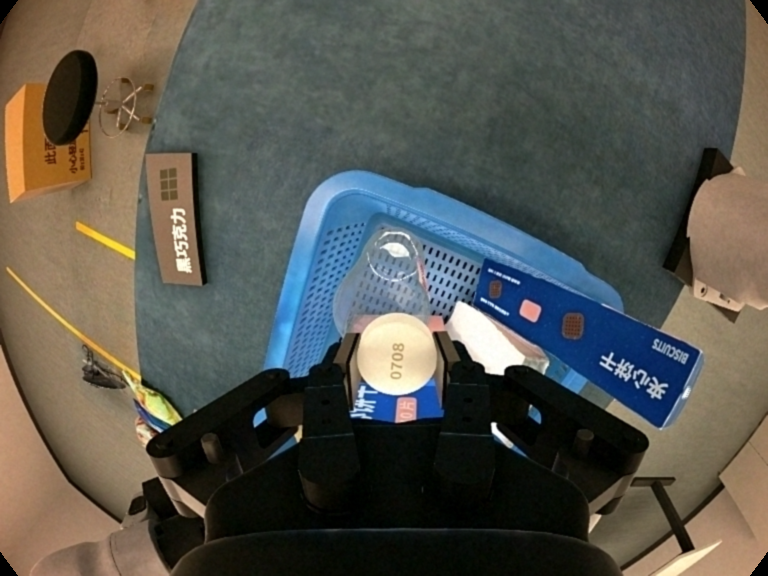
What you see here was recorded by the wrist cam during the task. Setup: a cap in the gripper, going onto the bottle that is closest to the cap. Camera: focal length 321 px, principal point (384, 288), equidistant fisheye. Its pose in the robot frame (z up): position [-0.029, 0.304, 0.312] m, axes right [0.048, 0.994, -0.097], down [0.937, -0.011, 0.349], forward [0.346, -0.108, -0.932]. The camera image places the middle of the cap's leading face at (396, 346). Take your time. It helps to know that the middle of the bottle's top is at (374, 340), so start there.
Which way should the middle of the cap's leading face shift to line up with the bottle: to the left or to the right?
Left

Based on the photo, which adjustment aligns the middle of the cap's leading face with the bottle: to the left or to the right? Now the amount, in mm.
11.7 mm left

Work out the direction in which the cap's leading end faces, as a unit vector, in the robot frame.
[0.12, -0.07, -0.99]

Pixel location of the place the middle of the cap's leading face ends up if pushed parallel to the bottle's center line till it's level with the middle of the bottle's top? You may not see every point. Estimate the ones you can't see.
(397, 341)

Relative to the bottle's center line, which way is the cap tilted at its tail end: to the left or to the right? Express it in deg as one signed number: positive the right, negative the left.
3

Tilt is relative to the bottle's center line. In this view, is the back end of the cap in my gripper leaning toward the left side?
No

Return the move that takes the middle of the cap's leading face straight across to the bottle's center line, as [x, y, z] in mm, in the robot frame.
[-0.4, -11.9, 0.0]

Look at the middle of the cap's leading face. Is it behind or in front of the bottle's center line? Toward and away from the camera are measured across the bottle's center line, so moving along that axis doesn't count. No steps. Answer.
In front

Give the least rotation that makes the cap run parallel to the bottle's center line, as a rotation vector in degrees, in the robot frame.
[4, 7, 0]

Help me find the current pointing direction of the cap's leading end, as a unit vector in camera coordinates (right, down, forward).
[0.03, -0.23, 0.97]

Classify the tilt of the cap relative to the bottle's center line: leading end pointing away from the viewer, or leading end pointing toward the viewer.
Away

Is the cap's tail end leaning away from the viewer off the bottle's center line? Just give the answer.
No

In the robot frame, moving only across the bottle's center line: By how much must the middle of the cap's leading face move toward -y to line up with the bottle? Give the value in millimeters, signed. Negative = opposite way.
11.9

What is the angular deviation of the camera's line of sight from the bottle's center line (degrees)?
31

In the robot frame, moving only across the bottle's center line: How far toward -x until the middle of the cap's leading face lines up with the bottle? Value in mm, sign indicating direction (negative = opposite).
0.4

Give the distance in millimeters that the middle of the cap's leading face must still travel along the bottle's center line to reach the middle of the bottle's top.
5.2 mm

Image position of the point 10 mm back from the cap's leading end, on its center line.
(397, 355)
